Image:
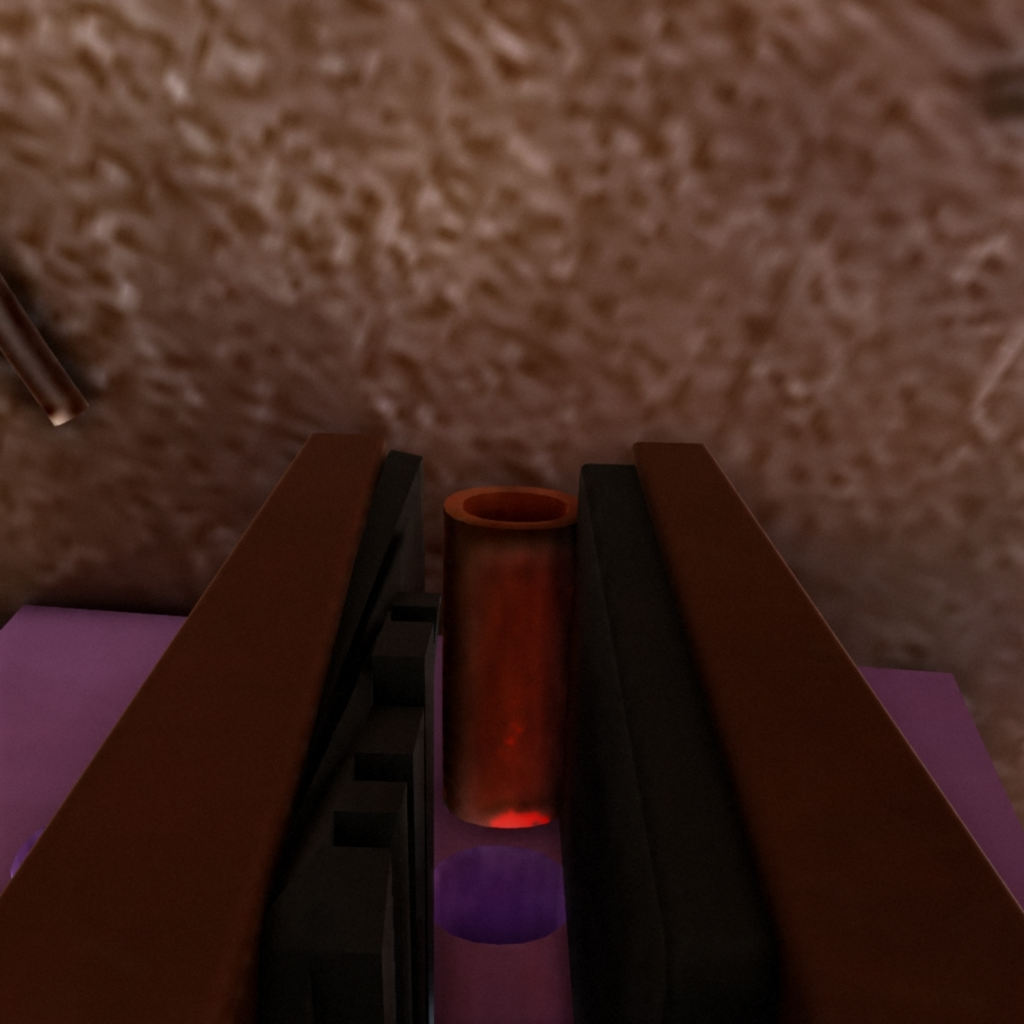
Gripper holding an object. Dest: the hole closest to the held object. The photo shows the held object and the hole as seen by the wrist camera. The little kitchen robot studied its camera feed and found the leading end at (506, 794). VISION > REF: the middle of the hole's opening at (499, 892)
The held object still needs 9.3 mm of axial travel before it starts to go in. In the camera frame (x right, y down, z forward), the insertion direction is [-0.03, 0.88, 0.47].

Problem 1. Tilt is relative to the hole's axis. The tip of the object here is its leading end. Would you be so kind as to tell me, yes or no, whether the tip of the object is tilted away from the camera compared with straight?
No
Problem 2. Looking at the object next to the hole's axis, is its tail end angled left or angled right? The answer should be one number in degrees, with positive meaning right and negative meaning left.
0
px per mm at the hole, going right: 14.1
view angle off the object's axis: 54°
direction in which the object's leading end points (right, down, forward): [-0.03, 0.93, 0.37]
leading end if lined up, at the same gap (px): (502, 793)
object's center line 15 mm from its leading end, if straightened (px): (512, 606)
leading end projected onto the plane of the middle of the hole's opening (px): (503, 893)
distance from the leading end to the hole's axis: 0.000 m
